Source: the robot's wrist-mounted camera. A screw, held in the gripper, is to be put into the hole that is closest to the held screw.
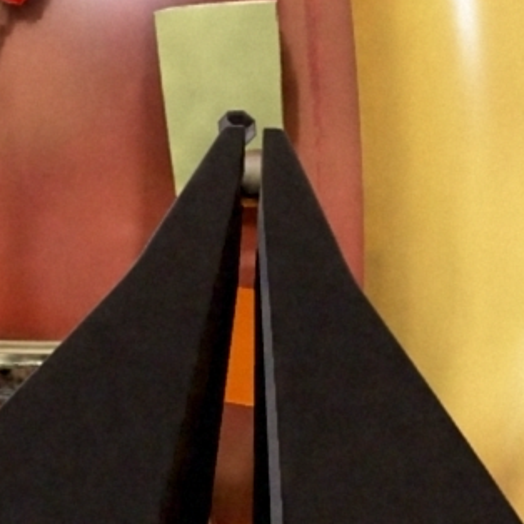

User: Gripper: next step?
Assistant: Tilt the screw's back end 17° away from the viewer, pivoting on its leading end. Move the screw 6.2 mm to the left and 2.4 mm away from the viewer. Then push it straight in.
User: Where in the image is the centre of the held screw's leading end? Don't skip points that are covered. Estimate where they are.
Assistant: (254,166)
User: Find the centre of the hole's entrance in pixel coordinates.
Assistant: (237,128)
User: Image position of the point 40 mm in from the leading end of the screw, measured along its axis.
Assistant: (250,191)
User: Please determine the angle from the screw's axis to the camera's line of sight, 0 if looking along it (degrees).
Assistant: 5°
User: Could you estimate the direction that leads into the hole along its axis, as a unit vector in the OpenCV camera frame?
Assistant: [0.09, -0.39, 0.92]
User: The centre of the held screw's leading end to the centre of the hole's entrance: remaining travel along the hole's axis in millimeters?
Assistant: 29.9 mm
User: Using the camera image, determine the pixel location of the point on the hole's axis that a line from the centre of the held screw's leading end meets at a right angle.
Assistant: (224,169)
